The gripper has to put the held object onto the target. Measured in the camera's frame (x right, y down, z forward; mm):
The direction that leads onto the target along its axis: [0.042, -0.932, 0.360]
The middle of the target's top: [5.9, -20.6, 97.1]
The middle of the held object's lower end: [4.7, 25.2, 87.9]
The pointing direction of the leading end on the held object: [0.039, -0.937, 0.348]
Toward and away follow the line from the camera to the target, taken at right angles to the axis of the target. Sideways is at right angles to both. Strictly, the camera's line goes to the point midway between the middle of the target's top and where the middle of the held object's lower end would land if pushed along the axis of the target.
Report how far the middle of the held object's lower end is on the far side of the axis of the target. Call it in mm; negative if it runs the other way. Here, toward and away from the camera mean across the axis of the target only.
8
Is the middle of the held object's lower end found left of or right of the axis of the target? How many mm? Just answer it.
0 mm
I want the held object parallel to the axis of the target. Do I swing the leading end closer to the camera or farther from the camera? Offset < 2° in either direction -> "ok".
ok
